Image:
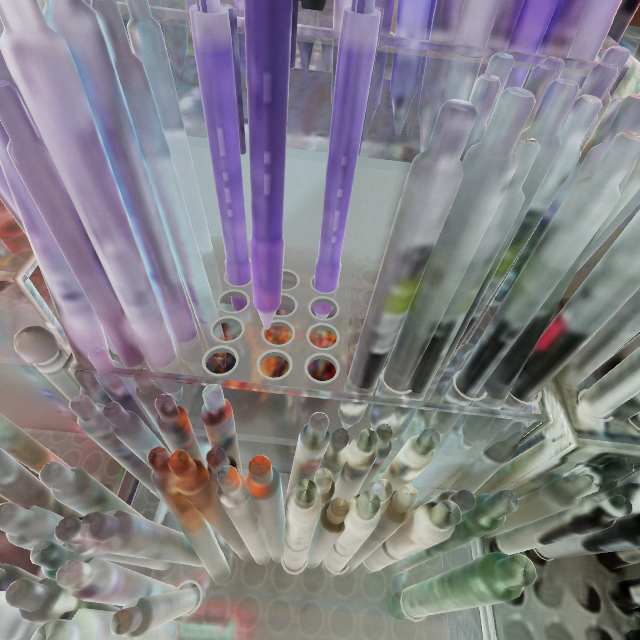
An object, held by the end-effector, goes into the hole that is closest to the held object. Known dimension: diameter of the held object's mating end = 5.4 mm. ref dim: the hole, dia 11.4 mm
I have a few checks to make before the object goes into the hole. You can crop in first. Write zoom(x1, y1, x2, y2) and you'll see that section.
zoom(230, 260, 330, 360)
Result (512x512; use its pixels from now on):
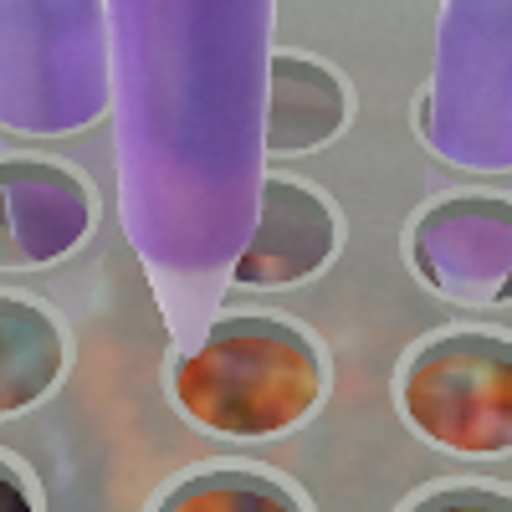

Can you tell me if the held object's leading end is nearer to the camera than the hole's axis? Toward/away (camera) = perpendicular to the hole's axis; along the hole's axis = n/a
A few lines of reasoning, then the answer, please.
Bottom at [190, 356], hole at [247, 372]
Gap along the axis ≈ 0.6 mm
Pushed straight in, it lands at [190, 360]
Its miss has a component of 12.8 px further from the camera
Scale that way ≈ 10.11 px/mm
Offset = 12.8 / 10.11 = 1.3 mm
So: No

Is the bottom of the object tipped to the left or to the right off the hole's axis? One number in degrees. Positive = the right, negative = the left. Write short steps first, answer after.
Bottom at [190, 356]
30 mm back along its center line: [190, 67]
If it were straight, that would be at [180, 91]
The difference has a component of 10.4 px to the right
At about 14.82 px/mm, that's 10.4 / 14.82 = 0.7 mm
Its tail end leans asin(0.7 / 30) = 1° that way, so its bottom points to the left
So: -1

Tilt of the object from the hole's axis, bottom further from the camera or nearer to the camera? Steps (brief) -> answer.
If it were straight, the object would be seen about 37° from end-on
It's seen about 41° from end-on
Its tail end leans 41 - 37 = 4° further from the camera, so its bottom points nearer to the camera
So: Nearer
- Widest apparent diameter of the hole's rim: 146 px
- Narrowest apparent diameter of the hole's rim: 116 px
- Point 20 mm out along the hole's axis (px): [248, 207]
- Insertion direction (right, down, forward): [-0.08, 0.62, 0.78]
